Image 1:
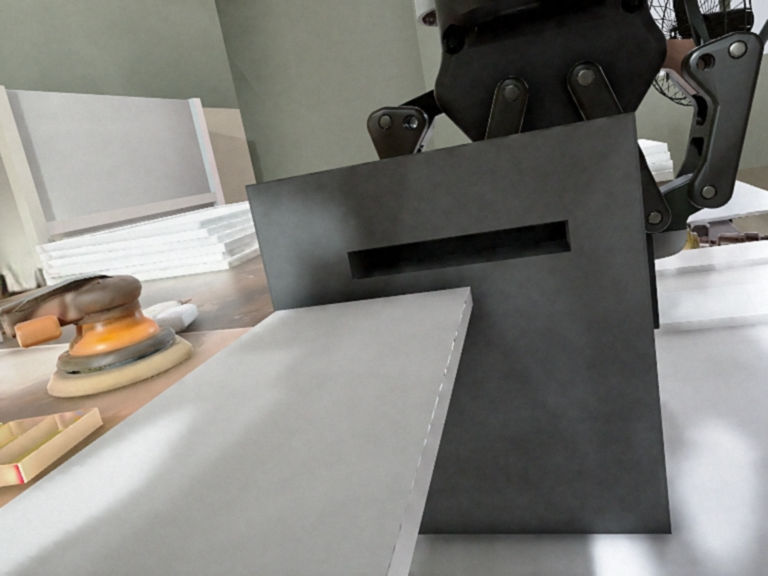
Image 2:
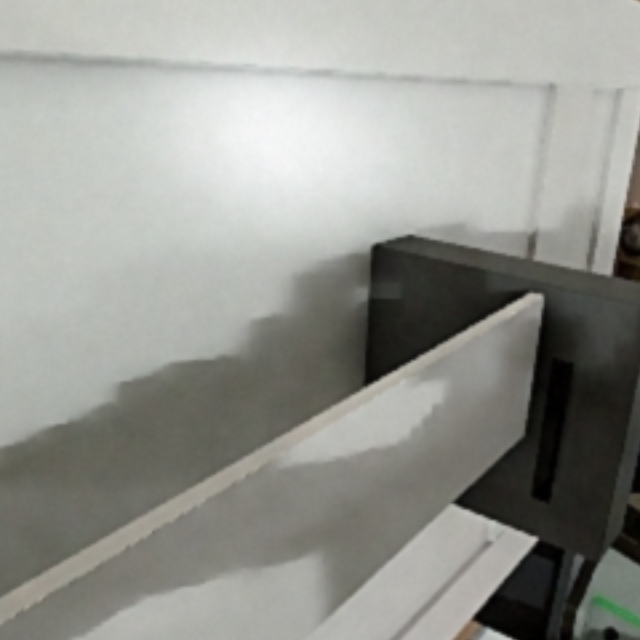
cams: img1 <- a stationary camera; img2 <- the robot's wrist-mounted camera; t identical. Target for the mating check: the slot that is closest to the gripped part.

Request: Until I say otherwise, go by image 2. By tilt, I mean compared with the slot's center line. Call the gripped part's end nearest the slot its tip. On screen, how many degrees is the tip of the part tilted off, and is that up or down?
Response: 2°, up
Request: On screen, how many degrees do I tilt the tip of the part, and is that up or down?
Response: 2°, down
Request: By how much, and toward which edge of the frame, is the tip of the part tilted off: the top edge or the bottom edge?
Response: 2° toward the top edge
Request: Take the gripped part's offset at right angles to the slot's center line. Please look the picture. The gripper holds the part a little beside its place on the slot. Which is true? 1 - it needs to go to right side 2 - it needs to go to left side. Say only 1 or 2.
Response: 1
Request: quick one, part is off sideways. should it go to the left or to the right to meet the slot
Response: to the right
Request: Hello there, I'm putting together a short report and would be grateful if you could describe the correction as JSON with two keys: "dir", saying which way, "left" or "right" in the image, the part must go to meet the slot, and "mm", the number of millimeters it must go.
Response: {"dir": "right", "mm": 9.3}
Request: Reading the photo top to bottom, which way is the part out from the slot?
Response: Toward the top
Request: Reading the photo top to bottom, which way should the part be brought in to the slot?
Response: Toward the bottom
